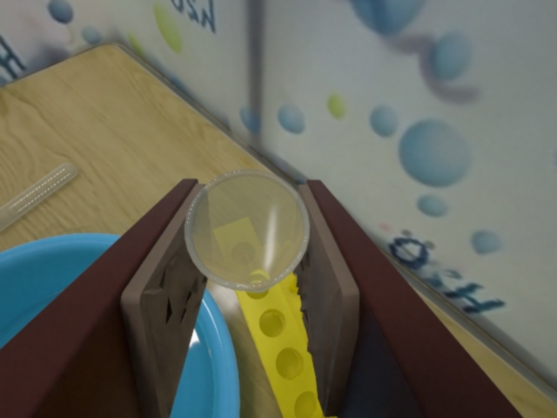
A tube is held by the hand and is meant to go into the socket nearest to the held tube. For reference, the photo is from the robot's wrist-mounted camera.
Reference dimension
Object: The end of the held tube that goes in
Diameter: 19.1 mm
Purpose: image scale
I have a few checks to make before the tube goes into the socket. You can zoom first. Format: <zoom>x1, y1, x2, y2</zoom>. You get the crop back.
<zoom>210, 230, 310, 330</zoom>
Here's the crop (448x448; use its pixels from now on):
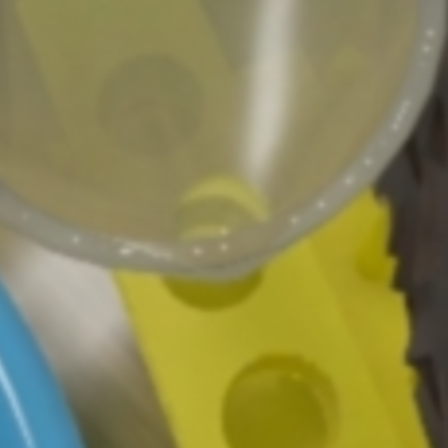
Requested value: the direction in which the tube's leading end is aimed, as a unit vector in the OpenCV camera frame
[-0.05, 0.29, 0.96]
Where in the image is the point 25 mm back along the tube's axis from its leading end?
(222, 221)
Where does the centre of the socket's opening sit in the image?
(212, 251)
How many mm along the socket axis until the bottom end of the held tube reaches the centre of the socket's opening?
Unclear when looking along the axis: probably 0 to 16 mm. A side view would help.
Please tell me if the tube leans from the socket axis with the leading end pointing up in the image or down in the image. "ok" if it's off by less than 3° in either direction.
Up
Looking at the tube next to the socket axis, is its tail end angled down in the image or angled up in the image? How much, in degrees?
11° down
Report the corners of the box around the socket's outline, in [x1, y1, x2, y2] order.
[155, 195, 269, 310]
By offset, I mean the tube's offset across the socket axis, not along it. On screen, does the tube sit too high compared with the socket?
Yes
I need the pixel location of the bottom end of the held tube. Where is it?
(223, 227)
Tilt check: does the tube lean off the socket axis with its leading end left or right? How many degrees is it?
1° right
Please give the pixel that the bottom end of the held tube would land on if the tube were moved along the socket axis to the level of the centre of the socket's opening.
(223, 233)
